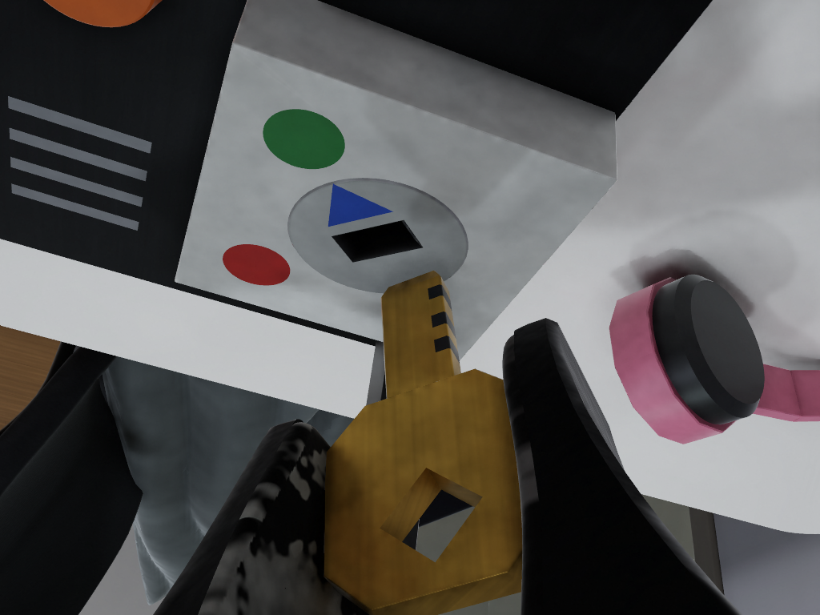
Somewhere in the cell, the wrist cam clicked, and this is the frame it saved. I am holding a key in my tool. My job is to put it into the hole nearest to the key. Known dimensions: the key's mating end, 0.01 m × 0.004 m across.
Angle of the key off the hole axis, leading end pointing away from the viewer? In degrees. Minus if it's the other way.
+15

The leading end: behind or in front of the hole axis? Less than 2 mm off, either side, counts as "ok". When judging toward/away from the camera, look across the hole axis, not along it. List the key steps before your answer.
Leading end at (413, 282), hole at (377, 241)
Gap along the axis ≈ 9.4 mm
Pushed straight in, it lands at (419, 235)
Its miss has a component of 12.5 px toward the viewer
Scale that way ≈ 3.8 px/mm
Offset = 12.5 / 3.8 = 3.3 mm
Final answer: In front

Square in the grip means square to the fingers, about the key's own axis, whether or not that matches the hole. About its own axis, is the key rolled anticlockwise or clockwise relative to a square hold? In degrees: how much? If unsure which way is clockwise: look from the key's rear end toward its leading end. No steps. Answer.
4° clockwise

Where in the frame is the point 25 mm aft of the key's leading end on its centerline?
(426, 402)

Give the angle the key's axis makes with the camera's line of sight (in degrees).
41

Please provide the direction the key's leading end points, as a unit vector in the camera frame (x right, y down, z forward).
[-0.06, -0.67, 0.74]
